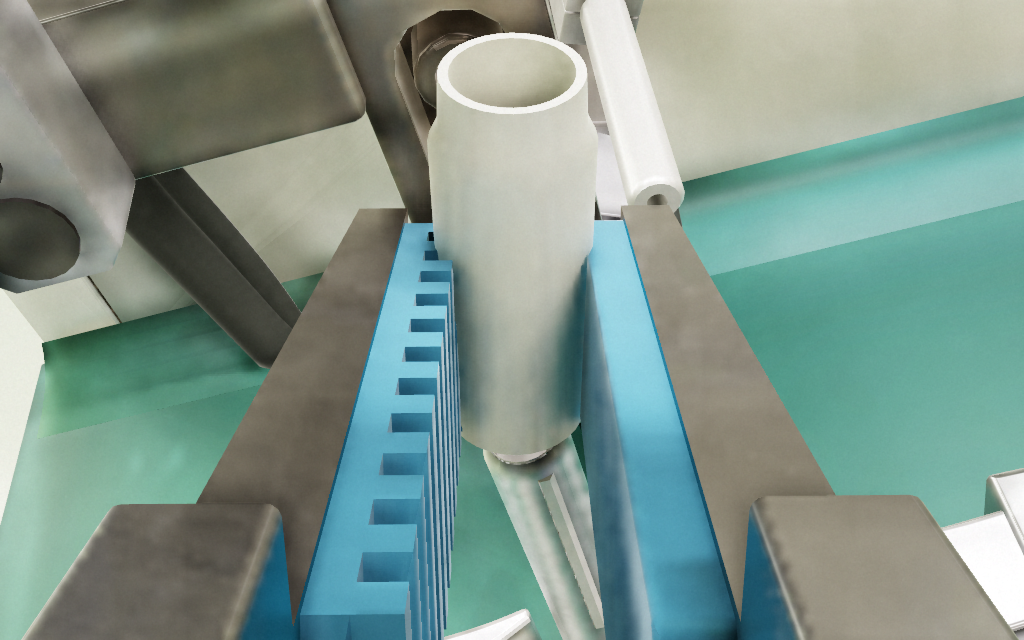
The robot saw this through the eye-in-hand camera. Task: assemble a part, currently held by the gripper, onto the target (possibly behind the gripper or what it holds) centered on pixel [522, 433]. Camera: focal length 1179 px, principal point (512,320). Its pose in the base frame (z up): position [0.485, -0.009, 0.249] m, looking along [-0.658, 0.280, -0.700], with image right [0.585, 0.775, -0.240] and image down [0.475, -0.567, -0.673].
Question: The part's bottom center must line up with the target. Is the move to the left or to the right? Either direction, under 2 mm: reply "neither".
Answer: neither

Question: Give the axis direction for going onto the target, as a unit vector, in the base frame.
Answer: [0.00, 0.00, -1.00]

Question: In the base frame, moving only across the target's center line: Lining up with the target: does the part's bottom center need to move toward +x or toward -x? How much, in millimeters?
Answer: -x, 0.4 mm

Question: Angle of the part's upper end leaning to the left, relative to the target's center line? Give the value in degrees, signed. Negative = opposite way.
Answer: -13

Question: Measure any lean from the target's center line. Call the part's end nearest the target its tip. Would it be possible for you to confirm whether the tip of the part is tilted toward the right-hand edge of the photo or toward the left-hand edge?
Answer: It is tilted toward the left-hand edge.

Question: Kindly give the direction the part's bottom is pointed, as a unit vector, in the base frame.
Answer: [-0.11, -0.21, -0.97]

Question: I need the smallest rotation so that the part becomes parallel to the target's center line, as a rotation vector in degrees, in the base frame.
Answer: [12, -6, 0]

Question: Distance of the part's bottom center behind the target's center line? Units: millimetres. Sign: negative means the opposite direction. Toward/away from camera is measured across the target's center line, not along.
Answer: -0.3

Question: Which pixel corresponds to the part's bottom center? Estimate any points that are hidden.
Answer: (515,405)

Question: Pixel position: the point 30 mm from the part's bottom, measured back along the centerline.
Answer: (511,78)

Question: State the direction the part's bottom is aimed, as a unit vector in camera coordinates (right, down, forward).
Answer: [0.01, 0.72, 0.69]

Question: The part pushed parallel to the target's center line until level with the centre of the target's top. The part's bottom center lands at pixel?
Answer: (526,434)
